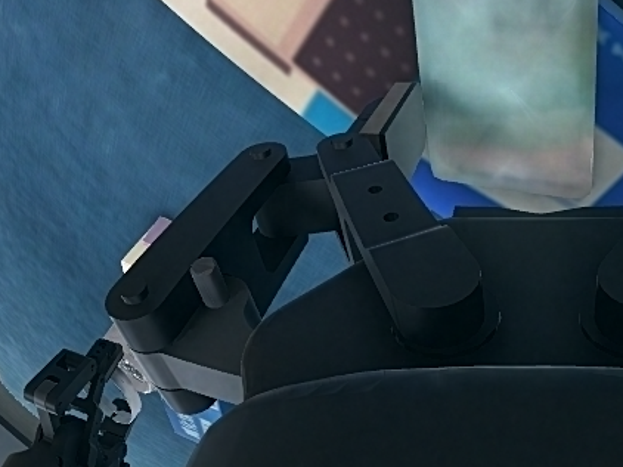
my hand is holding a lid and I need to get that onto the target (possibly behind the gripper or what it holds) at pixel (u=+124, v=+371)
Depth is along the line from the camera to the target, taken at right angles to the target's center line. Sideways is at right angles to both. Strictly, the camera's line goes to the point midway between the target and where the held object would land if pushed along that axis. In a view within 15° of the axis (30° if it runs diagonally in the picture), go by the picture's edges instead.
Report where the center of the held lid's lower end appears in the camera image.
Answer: (112, 383)

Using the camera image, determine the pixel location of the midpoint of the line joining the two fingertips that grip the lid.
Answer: (118, 377)

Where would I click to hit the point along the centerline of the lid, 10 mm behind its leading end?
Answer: (105, 390)

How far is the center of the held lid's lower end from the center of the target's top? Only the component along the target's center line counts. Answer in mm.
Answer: 14.8 mm

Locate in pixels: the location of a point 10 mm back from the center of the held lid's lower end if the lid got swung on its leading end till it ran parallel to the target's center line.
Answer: (106, 392)

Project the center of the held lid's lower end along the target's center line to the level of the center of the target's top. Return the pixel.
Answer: (121, 370)

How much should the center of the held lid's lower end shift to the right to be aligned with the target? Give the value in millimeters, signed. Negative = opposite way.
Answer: 2.6

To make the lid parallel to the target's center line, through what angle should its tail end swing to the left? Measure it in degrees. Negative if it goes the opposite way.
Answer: -11

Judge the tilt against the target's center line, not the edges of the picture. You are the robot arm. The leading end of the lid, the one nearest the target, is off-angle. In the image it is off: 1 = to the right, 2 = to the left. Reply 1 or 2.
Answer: 1

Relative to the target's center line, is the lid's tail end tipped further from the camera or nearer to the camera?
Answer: Nearer

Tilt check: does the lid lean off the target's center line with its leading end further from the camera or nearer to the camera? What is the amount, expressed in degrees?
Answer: Further, 9 deg
